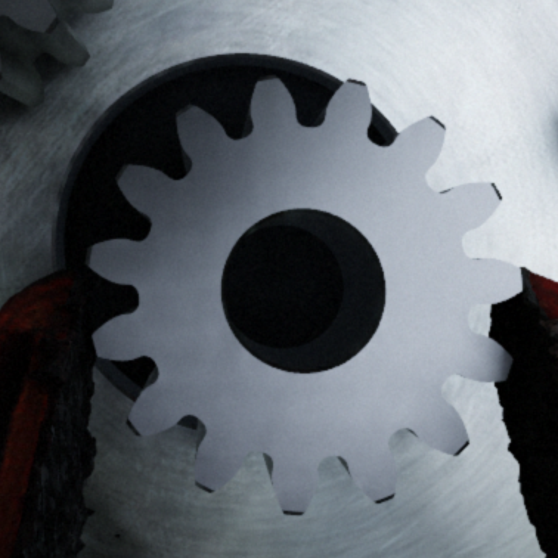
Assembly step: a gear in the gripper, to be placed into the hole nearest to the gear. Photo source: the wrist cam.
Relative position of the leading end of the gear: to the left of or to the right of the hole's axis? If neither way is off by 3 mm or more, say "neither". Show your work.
Leading end at (281, 286), hole at (240, 244)
Gap along the axis ≈ 11.0 mm
Pushed straight in, it lands at (276, 279)
Its miss has a component of 35.2 px right
Scale that way ≈ 7.45 px/mm
Offset = 35.2 / 7.45 = 4.7 mm
=> Right
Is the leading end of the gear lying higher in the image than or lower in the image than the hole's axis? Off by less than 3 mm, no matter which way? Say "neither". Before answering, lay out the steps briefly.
Leading end at (281, 286), hole at (240, 244)
Gap along the axis ≈ 11.0 mm
Pushed straight in, it lands at (276, 279)
Its miss has a component of 34.8 px toward the bottom of the picture
Scale that way ≈ 7.42 px/mm
Offset = 34.8 / 7.42 = 4.7 mm
=> Lower
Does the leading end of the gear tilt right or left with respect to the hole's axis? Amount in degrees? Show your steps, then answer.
Leading end at (281, 286)
20 mm back along its center line: (297, 289)
If it were straight, that would be at (295, 303)
The difference has a component of 2.7 px right
At about 9.92 px/mm, that's 2.7 / 9.92 = 0.3 mm
Its back end leans asin(0.3 / 20) = 1° that way, so its leading end points left
=> 1 degree left
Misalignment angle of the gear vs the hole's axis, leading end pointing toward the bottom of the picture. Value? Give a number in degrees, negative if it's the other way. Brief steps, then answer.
Leading end at (281, 286)
20 mm back along its center line: (297, 289)
If it were straight, that would be at (295, 303)
The difference has a component of 14.6 px toward the top of the picture
At about 9.87 px/mm, that's 14.6 / 9.87 = 1.5 mm
Its back end leans asin(1.5 / 20) = 4° that way, so its leading end points toward the bottom of the picture
=> 4
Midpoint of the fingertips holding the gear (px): (286, 326)
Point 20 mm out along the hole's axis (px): (245, 251)
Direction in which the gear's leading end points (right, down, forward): [0.04, 0.08, 1.00]
